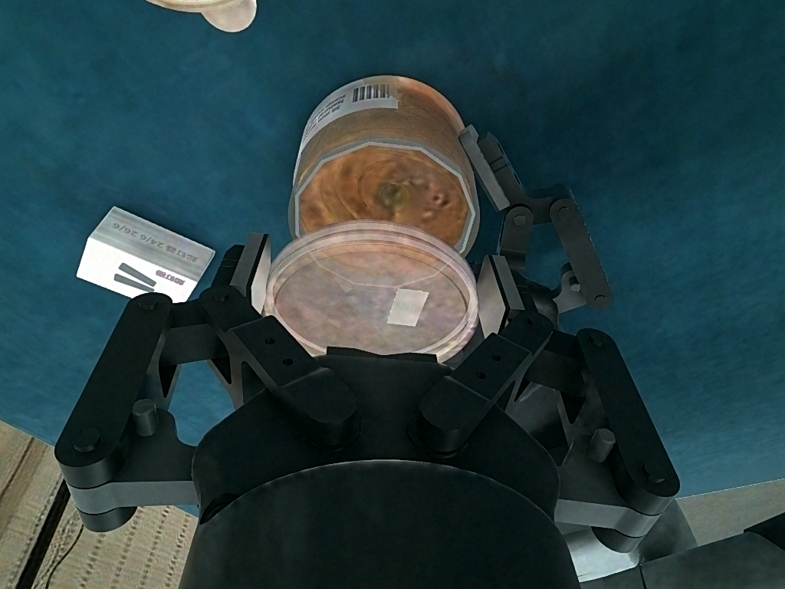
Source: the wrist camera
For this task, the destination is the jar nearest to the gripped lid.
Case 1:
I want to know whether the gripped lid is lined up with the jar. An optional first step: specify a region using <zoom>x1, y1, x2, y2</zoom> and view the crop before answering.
<zoom>200, 80, 630, 510</zoom>
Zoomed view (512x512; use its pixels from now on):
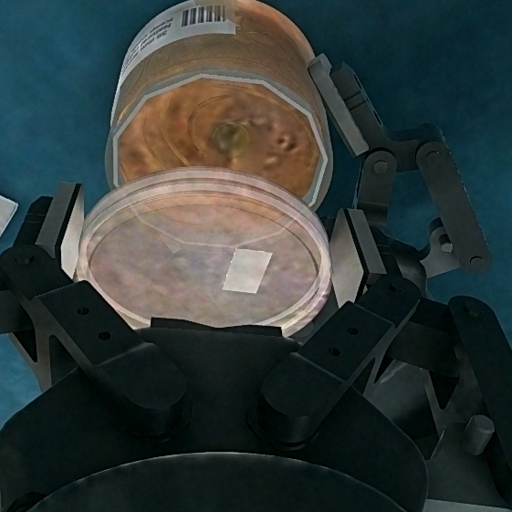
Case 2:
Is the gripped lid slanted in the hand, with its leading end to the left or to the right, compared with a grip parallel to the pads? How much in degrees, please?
0 deg
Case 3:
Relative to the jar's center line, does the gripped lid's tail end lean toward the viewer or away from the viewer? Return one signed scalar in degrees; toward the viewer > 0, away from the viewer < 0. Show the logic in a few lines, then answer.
Leading end at (204, 261)
10 mm back along its center line: (203, 283)
If it were straight, that would be at (203, 282)
The difference has a component of 1.3 px away from the viewer
At about 1.99 px/mm, that's 1.3 / 1.99 = 0.7 mm
Its tail end leans asin(0.7 / 10) = 4° that way, so its leading end points toward the viewer
Answer: -4
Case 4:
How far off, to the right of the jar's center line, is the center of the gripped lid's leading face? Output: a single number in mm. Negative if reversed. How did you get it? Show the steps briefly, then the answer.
Leading end at (204, 261), jar at (219, 171)
Gap along the axis ≈ 31.5 mm
Pushed straight on, it lands at (206, 202)
Its miss has a component of 12.6 px to the left
Scale that way ≈ 2.66 px/mm
Offset = 12.6 / 2.66 = 4.7 mm
Answer: -4.7
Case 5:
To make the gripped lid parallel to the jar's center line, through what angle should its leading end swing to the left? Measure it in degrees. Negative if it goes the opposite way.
1
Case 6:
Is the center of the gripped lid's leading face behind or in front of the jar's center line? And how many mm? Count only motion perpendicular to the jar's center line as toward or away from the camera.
behind, 14.9 mm
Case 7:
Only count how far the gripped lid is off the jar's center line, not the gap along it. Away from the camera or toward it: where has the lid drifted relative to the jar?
Away from it
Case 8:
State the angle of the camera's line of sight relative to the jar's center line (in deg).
37 deg
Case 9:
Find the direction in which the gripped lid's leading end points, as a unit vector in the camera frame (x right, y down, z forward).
[0.00, -0.76, 0.66]
